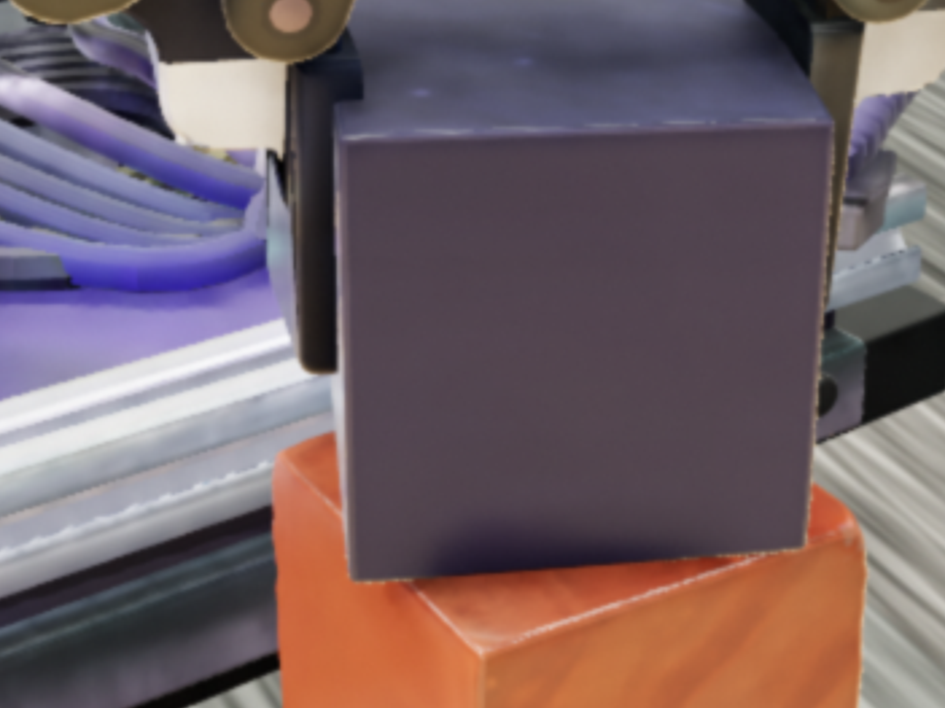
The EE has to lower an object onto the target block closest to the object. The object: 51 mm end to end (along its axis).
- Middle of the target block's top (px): [563, 481]
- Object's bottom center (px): [553, 452]
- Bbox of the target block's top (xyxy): [269, 345, 871, 655]
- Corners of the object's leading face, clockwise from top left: [328, 363], [719, 342], [809, 553], [348, 588]
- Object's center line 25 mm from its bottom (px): [556, 257]
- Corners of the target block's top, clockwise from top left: [269, 444], [624, 345], [871, 519], [486, 655]
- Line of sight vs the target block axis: 60.2°

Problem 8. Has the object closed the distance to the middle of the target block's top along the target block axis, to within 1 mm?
Yes
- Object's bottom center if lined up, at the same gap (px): [563, 474]
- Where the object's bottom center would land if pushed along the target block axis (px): [553, 459]

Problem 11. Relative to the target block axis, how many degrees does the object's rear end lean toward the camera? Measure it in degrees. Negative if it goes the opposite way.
1.2

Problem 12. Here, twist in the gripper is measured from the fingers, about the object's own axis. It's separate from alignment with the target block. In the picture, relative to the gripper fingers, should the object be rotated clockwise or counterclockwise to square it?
It should be rotated counterclockwise.

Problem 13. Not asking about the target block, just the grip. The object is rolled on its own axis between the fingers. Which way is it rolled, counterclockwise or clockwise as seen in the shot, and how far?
Clockwise, 7.2°

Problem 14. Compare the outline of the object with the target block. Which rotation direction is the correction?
Counterclockwise

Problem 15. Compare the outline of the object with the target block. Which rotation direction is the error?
Clockwise

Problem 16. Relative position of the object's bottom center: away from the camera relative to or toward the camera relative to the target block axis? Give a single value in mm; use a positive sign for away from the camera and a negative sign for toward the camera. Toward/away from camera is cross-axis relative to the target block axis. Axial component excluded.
5.0

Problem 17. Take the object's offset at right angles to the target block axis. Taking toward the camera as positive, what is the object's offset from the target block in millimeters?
-5.0 mm
